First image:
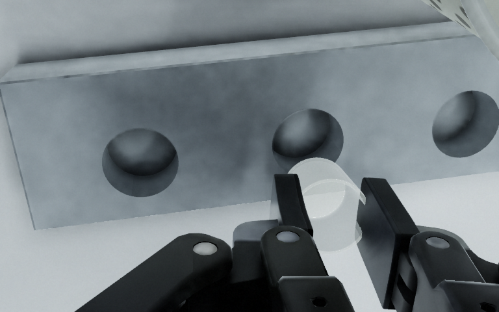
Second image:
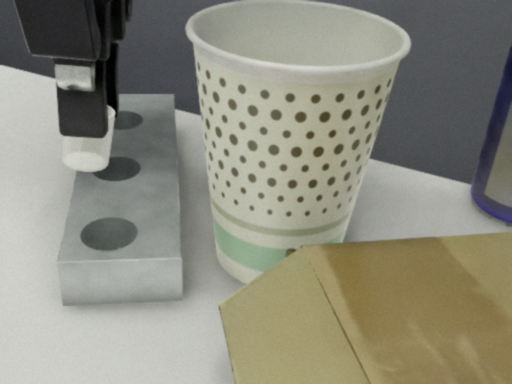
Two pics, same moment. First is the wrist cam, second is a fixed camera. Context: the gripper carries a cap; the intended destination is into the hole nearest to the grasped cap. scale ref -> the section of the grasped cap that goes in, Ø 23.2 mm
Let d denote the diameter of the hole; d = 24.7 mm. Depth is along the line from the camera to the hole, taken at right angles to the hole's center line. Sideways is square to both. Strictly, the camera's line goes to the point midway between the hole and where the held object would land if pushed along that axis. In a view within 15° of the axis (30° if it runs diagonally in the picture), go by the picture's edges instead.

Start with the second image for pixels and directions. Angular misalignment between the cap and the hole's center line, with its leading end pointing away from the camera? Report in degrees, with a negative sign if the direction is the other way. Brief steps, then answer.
If it were straight, the cap would be seen about 60° from end-on
It's seen about 64° from end-on
Its back end leans 64 - 60 = 4° further from the camera, so its leading end points nearer to the camera
Answer: -4

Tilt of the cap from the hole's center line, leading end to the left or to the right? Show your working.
Leading end at x=85, y=162
10 mm back along its center line: x=87, y=144
If it were straight, that would be at x=83, y=145
The difference has a component of 3.5 px to the right
At about 2.07 px/mm, that's 3.5 / 2.07 = 1.7 mm
Its back end leans asin(1.7 / 10) = 10° that way, so its leading end points to the left
Answer: Left

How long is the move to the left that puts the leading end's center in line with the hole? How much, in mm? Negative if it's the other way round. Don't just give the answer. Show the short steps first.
Leading end at x=85, y=162, hole at x=116, y=168
Gap along the axis ≈ 4.4 mm
Pushed straight in, it lands at x=86, y=170
Its miss has a component of 30.3 px to the left
Scale that way ≈ 2.0 px/mm
Offset = 30.3 / 2.0 = 15.2 mm
Answer: -15.2
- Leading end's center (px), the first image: x=315, y=188
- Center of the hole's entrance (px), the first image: x=308, y=143
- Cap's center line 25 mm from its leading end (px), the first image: x=327, y=213
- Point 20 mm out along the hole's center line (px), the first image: x=323, y=167
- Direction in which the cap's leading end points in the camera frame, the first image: [-0.04, -0.24, 0.97]
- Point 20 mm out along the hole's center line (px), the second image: x=114, y=134
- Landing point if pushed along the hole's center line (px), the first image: x=312, y=183

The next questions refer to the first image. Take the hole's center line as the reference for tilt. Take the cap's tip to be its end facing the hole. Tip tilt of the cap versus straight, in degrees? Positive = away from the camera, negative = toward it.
+10°

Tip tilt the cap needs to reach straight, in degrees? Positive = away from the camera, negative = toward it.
-10°

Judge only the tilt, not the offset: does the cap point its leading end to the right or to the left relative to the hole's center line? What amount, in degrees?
0°

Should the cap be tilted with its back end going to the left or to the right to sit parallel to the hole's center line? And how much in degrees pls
0°
